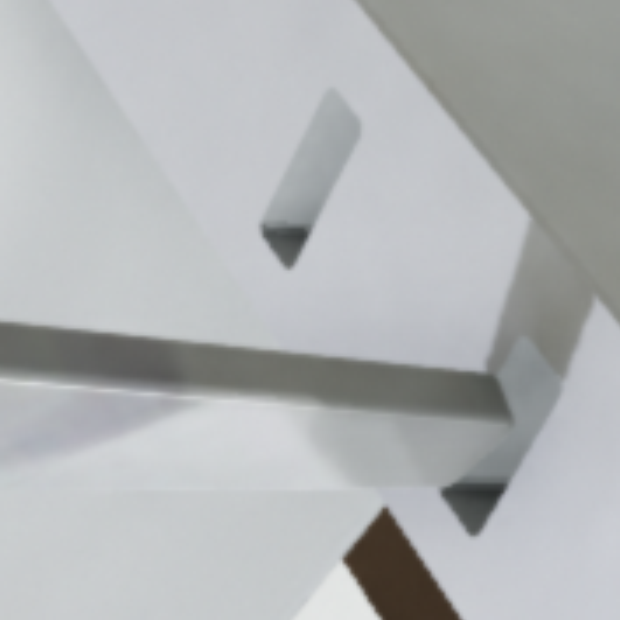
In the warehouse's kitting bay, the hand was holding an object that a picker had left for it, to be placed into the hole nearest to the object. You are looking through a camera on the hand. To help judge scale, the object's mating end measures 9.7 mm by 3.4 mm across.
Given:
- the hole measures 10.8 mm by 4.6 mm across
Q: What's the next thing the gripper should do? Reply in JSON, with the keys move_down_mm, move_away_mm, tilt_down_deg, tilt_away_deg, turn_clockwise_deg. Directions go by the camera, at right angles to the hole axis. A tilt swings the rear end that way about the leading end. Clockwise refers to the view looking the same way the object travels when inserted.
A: {"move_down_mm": 0.3, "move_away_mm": 0.2, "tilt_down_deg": 0, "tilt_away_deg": 0, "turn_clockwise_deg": -16}
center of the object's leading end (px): [478, 431]
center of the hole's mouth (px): [498, 437]
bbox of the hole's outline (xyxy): [434, 330, 566, 543]
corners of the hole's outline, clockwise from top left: [523, 330], [566, 386], [474, 543], [434, 485]
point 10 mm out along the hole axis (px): [347, 431]
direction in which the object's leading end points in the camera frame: [0.81, 0.09, 0.59]
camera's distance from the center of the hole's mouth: 13.4 cm
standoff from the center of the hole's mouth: 2 mm
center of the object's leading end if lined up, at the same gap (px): [475, 436]
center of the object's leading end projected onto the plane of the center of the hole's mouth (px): [501, 432]
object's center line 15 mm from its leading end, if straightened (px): [243, 421]
